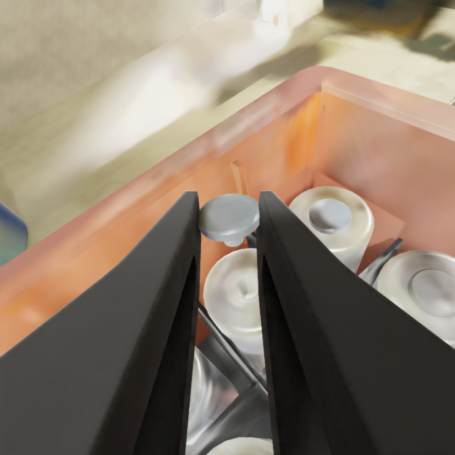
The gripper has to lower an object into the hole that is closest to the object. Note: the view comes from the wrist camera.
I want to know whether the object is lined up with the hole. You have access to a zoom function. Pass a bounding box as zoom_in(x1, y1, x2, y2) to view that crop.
zoom_in(130, 180, 300, 350)
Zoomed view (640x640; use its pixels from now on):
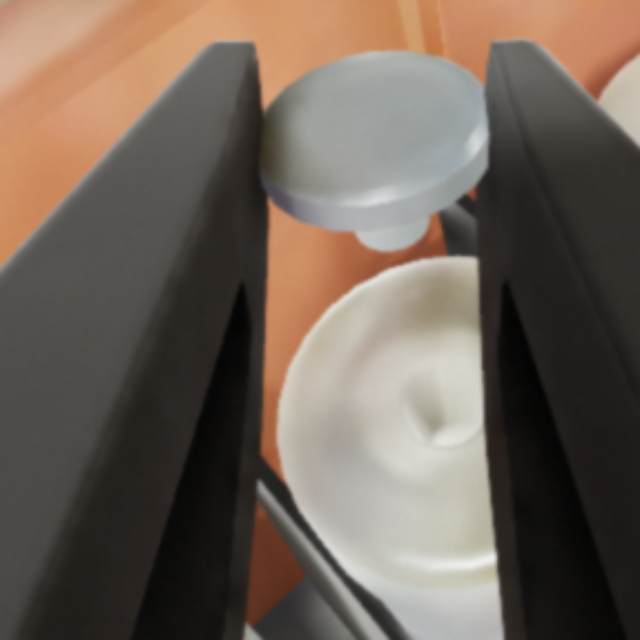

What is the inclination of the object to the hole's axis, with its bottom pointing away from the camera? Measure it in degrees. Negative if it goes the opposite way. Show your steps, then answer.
If it were straight, the object would be seen about 34° from end-on
It's seen about 47° from end-on
Its upper end leans 47 - 34 = 13° farther from the camera, so its bottom points closer to the camera
Answer: -13

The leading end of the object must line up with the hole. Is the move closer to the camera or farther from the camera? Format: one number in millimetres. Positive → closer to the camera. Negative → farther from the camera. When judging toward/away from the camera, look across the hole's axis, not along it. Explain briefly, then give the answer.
Bottom at (392, 224), hole at (444, 402)
Gap along the axis ≈ 34.0 mm
Pushed straight in, it lands at (445, 420)
Its miss has a component of 17.3 px closer to the camera
Scale that way ≈ 9.92 px/mm
Offset = 17.3 / 9.92 = 1.7 mm
Answer: -1.7
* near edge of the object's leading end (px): (399, 250)
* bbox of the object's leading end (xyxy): [354, 198, 430, 251]
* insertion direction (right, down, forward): [0.16, 0.57, 0.81]
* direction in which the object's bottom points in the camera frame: [0.16, 0.75, 0.65]
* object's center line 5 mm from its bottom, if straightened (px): (381, 184)
